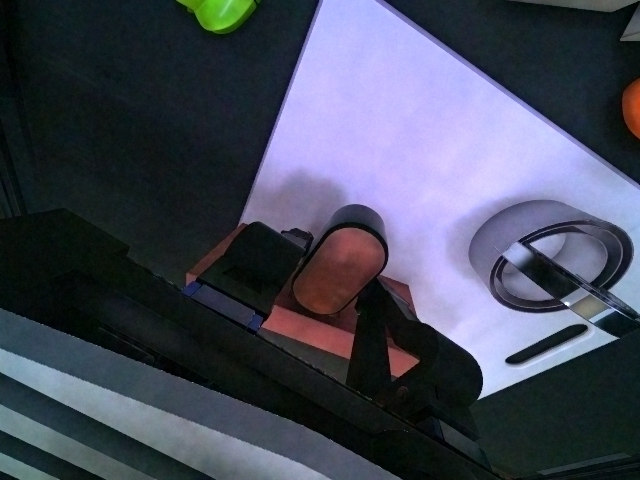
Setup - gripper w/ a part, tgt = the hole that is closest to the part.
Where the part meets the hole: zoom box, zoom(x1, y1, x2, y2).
zoom(250, 170, 480, 400)
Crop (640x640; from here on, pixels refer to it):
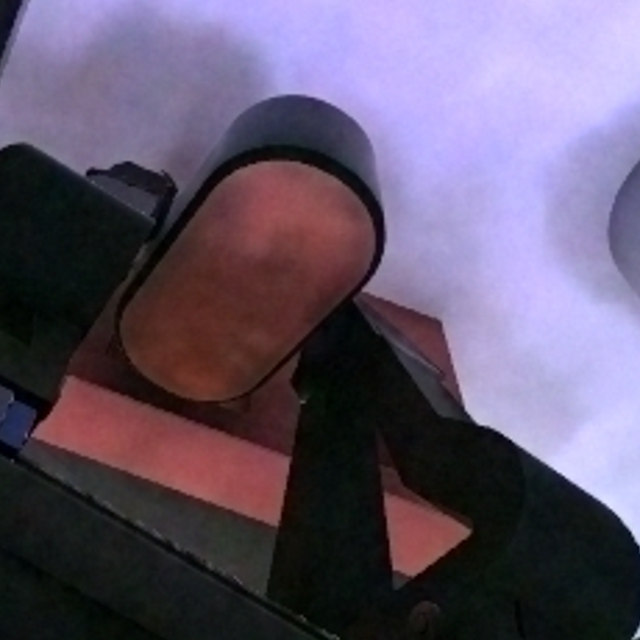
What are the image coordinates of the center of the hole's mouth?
[188, 339]
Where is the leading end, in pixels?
[171, 341]
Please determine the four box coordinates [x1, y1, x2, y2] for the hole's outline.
[102, 274, 259, 415]
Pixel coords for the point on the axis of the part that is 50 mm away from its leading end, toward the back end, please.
[287, 202]
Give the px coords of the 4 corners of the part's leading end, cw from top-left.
[161, 287], [208, 317], [182, 407], [125, 371]
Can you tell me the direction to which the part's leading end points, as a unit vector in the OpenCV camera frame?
[-0.51, 0.71, 0.48]
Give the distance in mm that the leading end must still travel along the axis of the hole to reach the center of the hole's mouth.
7 mm
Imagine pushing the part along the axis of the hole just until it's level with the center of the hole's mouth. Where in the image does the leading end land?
[163, 359]
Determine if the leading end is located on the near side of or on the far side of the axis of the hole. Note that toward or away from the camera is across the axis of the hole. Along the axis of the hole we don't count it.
near side
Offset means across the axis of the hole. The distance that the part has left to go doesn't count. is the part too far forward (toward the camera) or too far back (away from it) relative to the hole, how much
too far forward, 11 mm
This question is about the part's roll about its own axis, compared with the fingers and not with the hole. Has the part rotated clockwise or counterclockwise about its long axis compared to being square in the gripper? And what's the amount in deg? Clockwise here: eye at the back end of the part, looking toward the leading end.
clockwise, 1 degree
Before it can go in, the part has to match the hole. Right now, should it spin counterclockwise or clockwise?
counterclockwise
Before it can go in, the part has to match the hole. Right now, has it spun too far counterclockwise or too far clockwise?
clockwise
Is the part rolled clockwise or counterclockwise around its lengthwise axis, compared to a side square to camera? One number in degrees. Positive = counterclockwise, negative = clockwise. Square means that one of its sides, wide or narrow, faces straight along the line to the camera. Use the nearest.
14
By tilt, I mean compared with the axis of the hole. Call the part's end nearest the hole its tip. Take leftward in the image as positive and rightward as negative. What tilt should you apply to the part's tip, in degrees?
-12°
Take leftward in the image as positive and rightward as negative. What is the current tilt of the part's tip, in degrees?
12°
